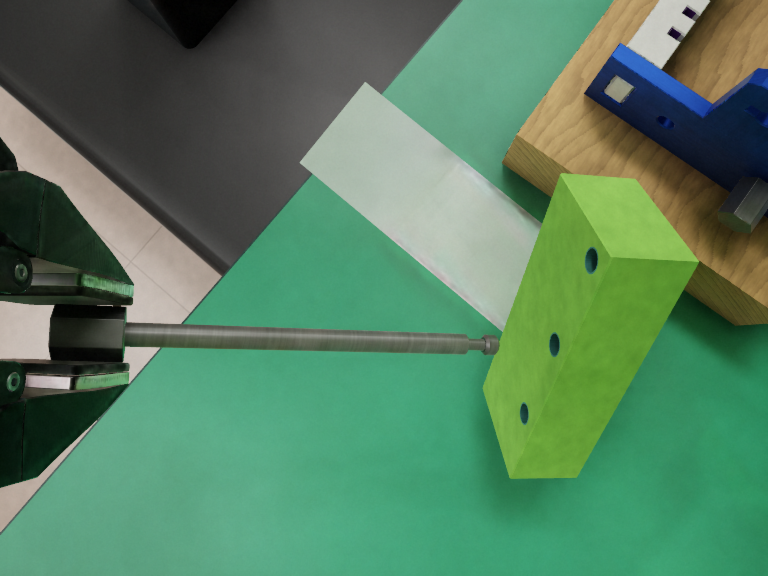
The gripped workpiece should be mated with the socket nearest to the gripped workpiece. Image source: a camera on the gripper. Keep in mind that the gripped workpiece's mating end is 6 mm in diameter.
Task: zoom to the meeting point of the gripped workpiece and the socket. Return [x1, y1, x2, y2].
[370, 240, 610, 480]
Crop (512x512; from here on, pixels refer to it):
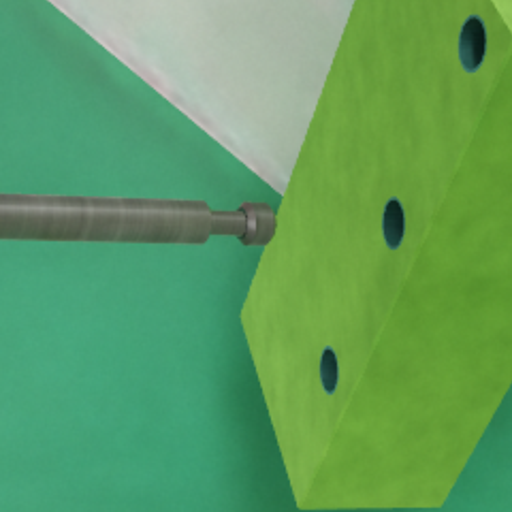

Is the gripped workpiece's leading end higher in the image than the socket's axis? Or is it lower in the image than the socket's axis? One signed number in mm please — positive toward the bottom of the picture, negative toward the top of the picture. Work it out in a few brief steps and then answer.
Leading end at (268, 224), socket at (393, 223)
Gap along the axis ≈ 19.0 mm
Pushed straight in, it lands at (398, 227)
Its miss has a component of 4.0 px toward the bottom of the picture
Scale that way ≈ 7.15 px/mm
Offset = 4.0 / 7.15 = 0.6 mm
=> 0.6

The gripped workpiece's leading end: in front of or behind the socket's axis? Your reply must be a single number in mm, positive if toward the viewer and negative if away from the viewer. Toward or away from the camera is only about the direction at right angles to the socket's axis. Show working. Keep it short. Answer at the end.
Leading end at (268, 224), socket at (393, 223)
Gap along the axis ≈ 19.0 mm
Pushed straight in, it lands at (398, 227)
Its miss has a component of 4.7 px toward the viewer
Scale that way ≈ 3.15 px/mm
Offset = 4.7 / 3.15 = 1.5 mm
=> 1.5

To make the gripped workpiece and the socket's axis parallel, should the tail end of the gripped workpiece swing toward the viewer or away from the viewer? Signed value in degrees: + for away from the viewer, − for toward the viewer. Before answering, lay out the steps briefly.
If it were straight, the gripped workpiece would be seen about 70° from end-on
It's seen about 62° from end-on
Its tail end leans 70 - 62 = 8° toward the viewer, so its leading end points away from the viewer
=> 8

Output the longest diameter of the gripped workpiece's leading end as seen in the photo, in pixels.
44 px

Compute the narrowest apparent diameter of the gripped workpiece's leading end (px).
21 px

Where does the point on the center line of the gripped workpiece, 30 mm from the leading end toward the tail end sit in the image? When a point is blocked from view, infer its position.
(63, 218)

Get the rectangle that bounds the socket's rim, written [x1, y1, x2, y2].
[383, 199, 403, 247]

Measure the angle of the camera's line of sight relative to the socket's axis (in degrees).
65°

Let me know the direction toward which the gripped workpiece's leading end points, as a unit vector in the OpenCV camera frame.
[0.95, 0.05, 0.32]

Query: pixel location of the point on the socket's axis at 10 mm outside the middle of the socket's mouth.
(326, 221)

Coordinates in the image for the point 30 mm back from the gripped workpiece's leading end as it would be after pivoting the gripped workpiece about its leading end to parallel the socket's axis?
(54, 218)
